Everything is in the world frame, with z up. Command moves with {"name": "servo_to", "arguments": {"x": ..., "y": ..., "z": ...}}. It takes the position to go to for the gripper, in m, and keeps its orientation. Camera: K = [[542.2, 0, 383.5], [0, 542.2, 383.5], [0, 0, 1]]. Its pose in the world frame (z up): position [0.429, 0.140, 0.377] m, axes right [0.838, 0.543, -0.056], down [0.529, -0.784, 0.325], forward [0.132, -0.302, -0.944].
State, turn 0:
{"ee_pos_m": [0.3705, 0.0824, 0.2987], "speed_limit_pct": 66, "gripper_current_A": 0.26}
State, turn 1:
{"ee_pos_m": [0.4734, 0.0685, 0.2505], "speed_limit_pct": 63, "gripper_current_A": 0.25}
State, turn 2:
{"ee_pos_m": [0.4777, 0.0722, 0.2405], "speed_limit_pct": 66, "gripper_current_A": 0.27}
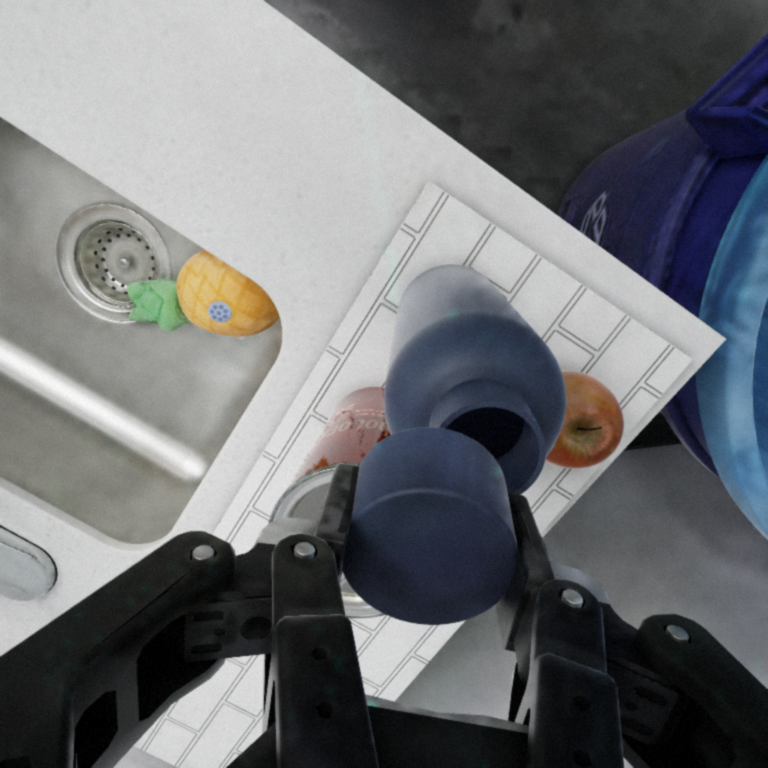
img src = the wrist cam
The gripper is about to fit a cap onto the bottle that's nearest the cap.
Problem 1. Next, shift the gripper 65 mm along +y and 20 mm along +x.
{"name": "servo_to", "arguments": {"x": 0.4977, "y": 0.1372, "z": 0.2405}}
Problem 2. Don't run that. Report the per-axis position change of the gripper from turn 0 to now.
[0.1072, -0.0102, -0.0582]
